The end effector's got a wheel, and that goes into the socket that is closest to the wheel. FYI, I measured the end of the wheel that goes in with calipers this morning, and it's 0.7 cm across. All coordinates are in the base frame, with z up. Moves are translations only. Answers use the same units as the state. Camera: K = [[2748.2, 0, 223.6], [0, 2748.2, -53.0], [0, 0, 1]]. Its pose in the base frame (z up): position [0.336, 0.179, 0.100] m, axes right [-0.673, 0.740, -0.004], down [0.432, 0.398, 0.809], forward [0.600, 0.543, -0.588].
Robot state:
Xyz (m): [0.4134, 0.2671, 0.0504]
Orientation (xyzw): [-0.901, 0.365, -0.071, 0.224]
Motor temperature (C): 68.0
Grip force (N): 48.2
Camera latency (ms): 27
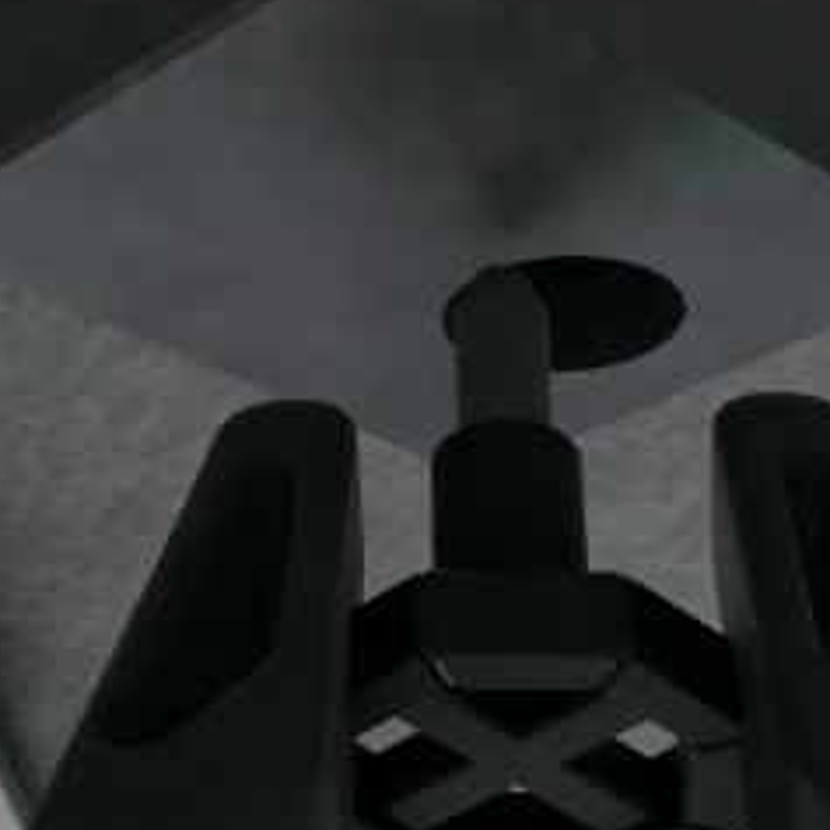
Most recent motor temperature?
68.0 C
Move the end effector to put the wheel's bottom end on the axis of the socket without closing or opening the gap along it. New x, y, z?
[0.4171, 0.2762, 0.0504]
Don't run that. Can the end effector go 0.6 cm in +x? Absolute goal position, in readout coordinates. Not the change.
[0.4194, 0.2671, 0.0504]
